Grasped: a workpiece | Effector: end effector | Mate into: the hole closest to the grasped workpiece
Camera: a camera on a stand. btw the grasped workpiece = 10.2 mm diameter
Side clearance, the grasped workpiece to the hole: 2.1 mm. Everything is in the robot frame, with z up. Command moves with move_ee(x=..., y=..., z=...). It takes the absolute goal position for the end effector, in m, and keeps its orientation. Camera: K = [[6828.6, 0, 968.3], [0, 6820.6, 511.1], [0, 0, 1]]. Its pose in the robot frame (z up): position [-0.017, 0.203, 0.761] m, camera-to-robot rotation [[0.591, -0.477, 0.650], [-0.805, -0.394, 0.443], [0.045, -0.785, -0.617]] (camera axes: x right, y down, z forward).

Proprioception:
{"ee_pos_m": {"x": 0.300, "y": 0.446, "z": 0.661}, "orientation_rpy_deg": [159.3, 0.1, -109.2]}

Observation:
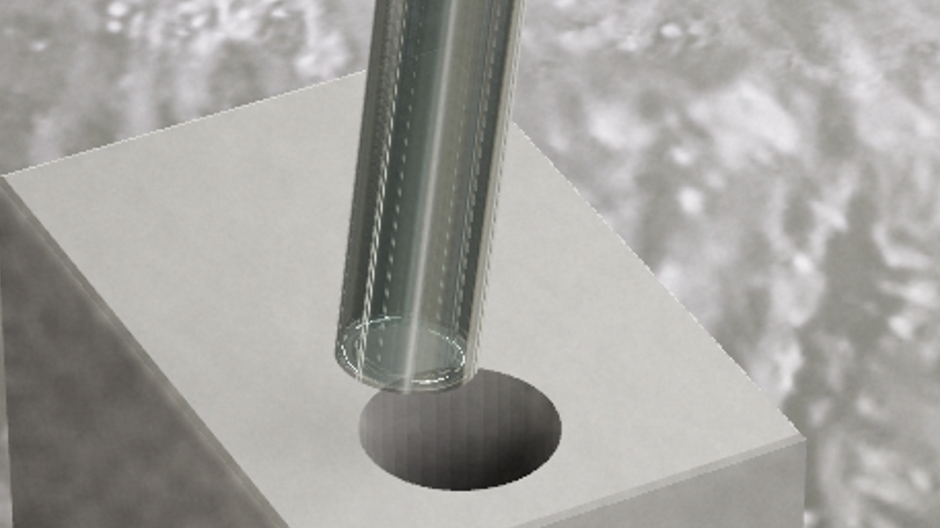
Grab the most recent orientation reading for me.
[159.3, 0.1, -109.2]
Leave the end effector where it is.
move_ee(x=0.300, y=0.446, z=0.661)
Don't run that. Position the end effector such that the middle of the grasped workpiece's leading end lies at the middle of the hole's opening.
move_ee(x=0.302, y=0.443, z=0.655)
